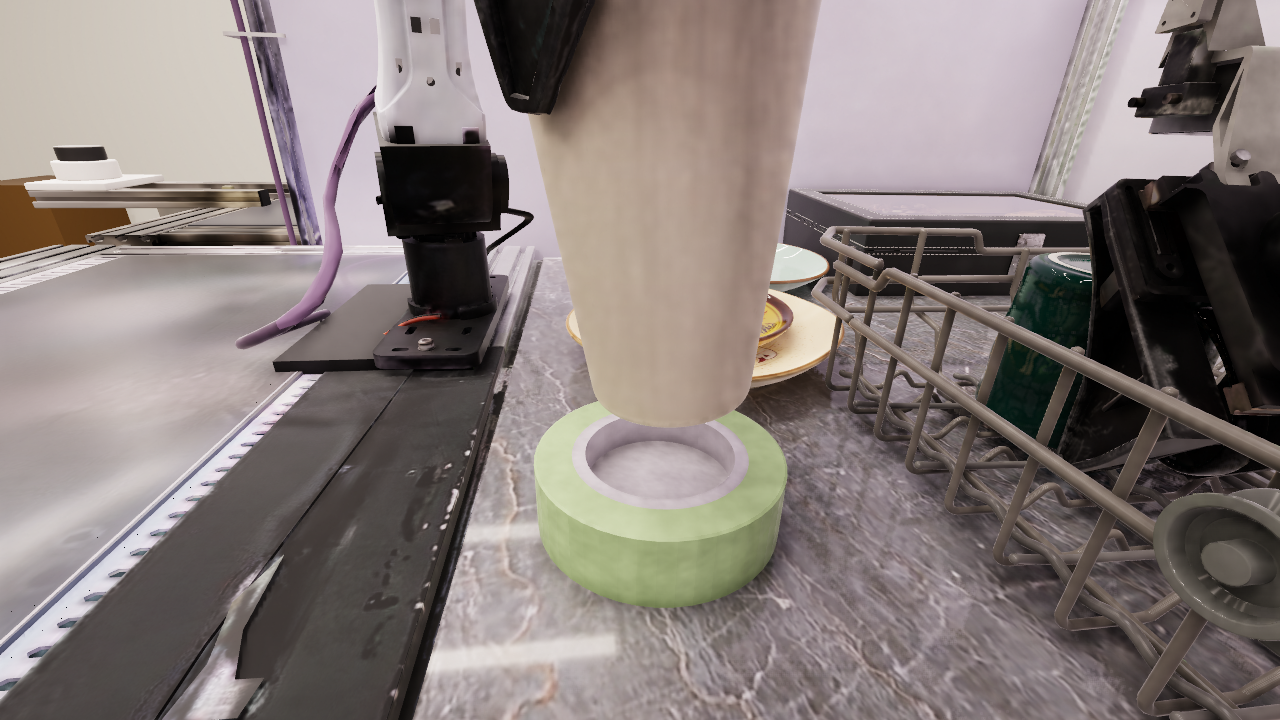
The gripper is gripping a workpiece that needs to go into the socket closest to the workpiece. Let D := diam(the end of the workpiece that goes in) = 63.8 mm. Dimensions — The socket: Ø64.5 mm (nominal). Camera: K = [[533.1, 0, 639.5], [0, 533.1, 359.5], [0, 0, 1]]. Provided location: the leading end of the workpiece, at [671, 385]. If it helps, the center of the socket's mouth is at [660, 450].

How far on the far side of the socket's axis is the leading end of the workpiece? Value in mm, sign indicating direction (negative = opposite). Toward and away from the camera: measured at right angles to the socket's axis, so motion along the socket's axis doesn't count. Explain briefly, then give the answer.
Leading end at [671, 385], socket at [660, 450]
Gap along the axis ≈ 35.9 mm
Pushed straight in, it lands at [667, 461]
Its miss has a component of 10.5 px to the near side
Scale that way ≈ 1.35 px/mm
Offset = 10.5 / 1.35 = 7.8 mm
Final answer: -7.8
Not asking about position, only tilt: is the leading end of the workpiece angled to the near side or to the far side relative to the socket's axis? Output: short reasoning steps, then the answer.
If it were straight, the workpiece would be seen about 63° from end-on
It's seen about 59° from end-on
Its back end leans 63 - 59 = 4° to the near side, so its leading end points to the far side
Final answer: Far side
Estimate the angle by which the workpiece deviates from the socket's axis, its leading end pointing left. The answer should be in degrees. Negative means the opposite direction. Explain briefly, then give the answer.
Leading end at [671, 385]
50 mm back along its center line: [667, 262]
If it were straight, that would be at [677, 259]
The difference has a component of 9.2 px left
At about 2.86 px/mm, that's 9.2 / 2.86 = 3.2 mm
Its back end leans asin(3.2 / 50) = 4° that way, so its leading end points right
Final answer: -4
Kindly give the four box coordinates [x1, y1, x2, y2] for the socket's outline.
[585, 413, 735, 499]
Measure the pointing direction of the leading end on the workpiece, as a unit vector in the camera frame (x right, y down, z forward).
[0.05, 0.88, 0.48]
